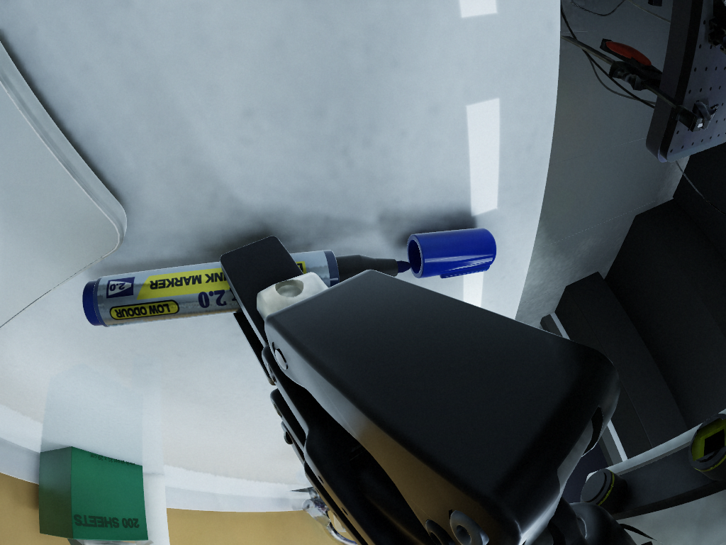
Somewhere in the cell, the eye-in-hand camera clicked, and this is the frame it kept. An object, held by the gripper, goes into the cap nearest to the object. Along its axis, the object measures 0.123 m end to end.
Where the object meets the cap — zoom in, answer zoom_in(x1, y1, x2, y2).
zoom_in(330, 190, 440, 300)
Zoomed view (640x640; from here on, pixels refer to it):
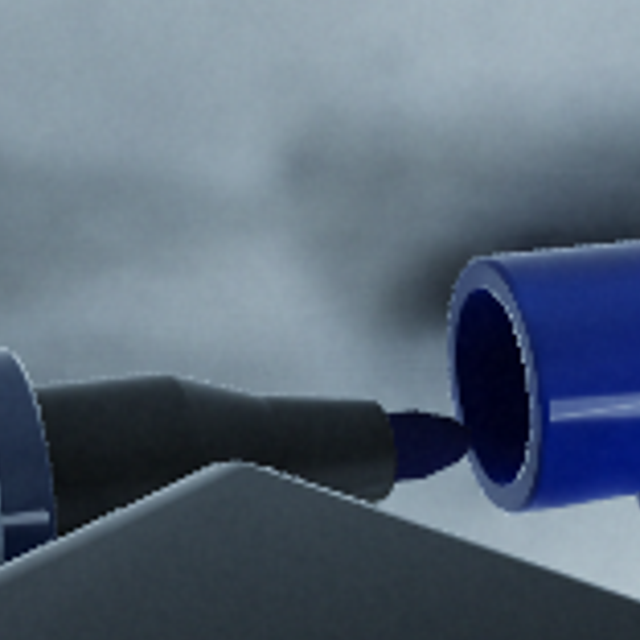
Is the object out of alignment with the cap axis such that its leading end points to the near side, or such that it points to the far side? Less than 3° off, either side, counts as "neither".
far side
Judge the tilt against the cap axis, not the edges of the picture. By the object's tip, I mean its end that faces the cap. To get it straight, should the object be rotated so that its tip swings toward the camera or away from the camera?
Toward the camera
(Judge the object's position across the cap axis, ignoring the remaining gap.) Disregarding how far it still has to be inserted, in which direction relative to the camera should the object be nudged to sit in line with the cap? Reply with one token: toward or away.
away
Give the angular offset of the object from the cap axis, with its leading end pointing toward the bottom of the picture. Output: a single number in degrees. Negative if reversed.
1
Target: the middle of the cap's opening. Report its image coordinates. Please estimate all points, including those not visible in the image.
(491,387)
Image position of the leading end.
(471,438)
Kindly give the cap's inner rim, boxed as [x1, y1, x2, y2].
[456, 288, 529, 485]
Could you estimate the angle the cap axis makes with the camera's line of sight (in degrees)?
69°
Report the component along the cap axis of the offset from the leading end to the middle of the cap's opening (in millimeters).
2.7 mm
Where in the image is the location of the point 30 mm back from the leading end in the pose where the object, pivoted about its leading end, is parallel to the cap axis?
(30,502)
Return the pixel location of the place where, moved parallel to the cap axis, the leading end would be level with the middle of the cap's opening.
(508,433)
